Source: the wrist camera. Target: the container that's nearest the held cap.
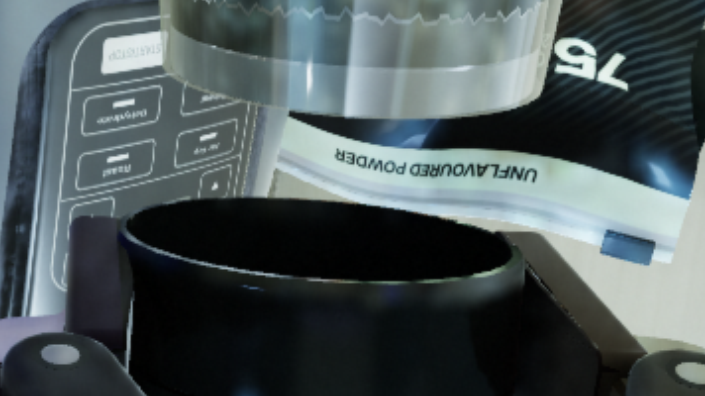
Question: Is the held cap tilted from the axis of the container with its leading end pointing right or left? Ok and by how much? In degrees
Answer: 1 degree left

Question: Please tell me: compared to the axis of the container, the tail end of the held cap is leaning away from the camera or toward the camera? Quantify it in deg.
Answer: 9 degrees toward
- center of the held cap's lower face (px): [313, 233]
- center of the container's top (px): [346, 69]
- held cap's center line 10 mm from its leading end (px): [309, 304]
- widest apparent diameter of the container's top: 382 px
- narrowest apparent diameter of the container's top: 83 px
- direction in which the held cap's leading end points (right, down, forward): [0.04, -0.99, -0.12]
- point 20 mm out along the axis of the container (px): [334, 212]
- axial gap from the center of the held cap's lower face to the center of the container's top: 23.1 mm
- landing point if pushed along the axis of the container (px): [326, 68]
